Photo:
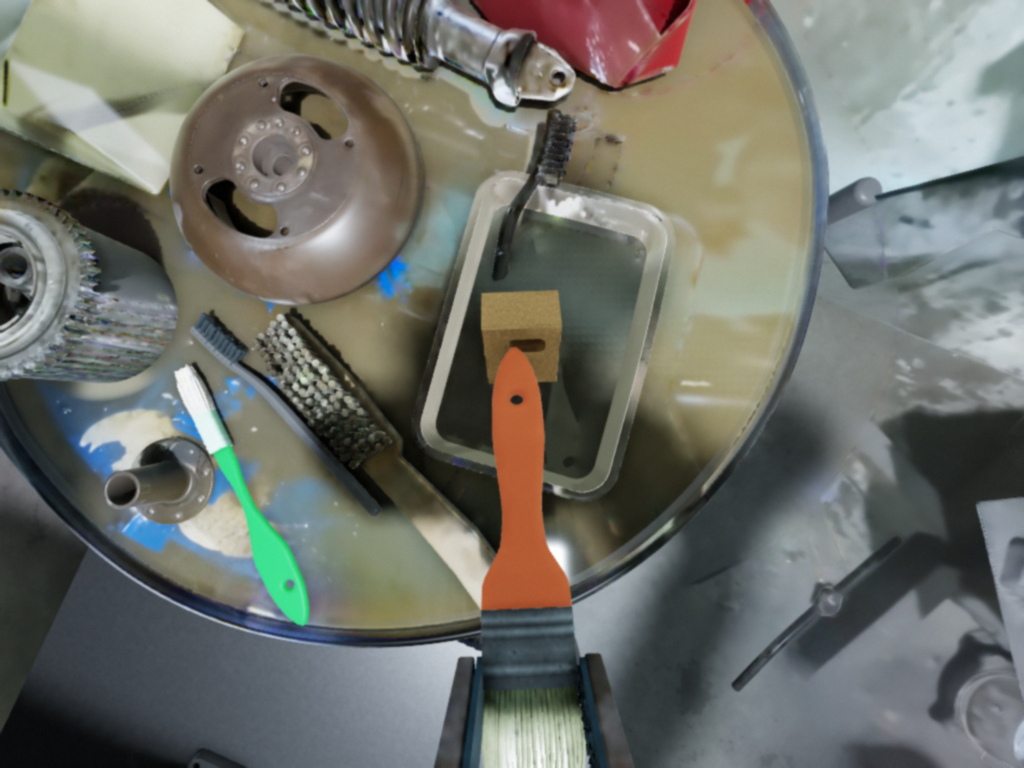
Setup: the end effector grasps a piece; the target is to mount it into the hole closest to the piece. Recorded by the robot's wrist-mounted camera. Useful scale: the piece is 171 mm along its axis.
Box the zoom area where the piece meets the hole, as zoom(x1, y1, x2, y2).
zoom(430, 310, 570, 450)
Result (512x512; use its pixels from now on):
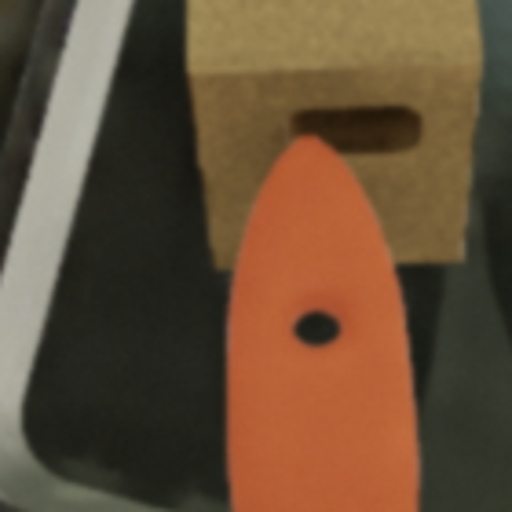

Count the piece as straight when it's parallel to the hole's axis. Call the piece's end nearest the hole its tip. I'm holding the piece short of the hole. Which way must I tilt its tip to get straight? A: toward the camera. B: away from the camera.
B

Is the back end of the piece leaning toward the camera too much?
No

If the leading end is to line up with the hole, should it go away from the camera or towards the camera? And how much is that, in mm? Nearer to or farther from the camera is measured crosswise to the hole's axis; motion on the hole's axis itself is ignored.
0 mm

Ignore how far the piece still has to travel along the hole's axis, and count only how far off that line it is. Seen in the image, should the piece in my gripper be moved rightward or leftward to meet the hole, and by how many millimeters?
Rightward, 6 mm

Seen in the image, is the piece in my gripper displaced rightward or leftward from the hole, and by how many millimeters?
Leftward, 6 mm

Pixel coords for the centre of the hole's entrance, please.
[354, 131]

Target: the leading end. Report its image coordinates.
[308, 143]

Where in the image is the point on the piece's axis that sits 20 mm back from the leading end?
[314, 284]

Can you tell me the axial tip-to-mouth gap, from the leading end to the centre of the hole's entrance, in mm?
1

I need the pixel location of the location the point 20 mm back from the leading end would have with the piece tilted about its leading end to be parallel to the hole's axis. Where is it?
[312, 270]

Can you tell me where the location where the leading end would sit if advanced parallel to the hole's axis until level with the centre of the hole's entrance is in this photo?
[307, 134]
